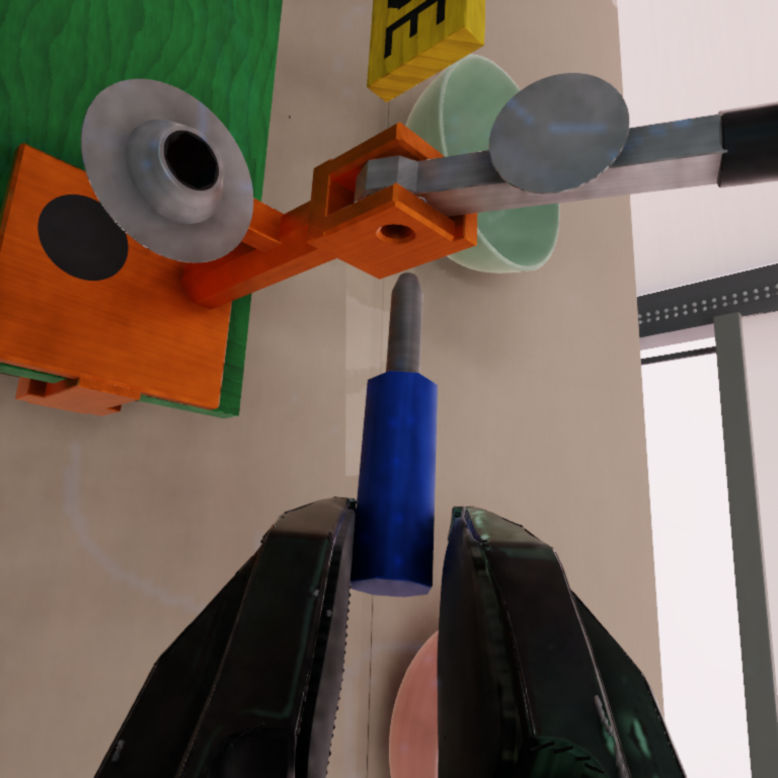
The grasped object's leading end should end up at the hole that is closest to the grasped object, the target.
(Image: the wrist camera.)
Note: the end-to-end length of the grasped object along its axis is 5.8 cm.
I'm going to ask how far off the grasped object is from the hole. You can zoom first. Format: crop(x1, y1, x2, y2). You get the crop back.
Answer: crop(290, 140, 560, 410)
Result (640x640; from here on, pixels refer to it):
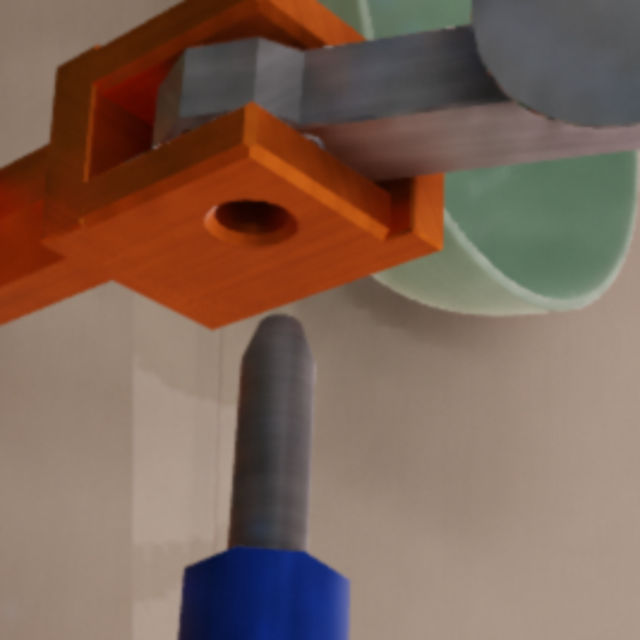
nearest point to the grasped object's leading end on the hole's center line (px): (243, 350)
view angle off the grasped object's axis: 51.0 degrees
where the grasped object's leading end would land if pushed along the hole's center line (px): (287, 193)
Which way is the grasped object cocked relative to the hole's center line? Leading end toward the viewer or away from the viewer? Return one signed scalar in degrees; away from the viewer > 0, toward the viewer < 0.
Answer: 15.1
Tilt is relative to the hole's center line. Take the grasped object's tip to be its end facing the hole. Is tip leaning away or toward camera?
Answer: away
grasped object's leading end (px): (280, 326)
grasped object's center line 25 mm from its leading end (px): (264, 595)
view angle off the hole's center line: 62.3 degrees
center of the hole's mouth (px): (251, 222)
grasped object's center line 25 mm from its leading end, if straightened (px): (264, 626)
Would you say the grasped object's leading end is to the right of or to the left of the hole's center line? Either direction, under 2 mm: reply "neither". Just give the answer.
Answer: right
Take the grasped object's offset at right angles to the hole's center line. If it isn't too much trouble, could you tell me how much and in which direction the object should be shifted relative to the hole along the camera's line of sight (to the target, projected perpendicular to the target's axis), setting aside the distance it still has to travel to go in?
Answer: 5 mm away from the camera
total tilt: 15.1 degrees
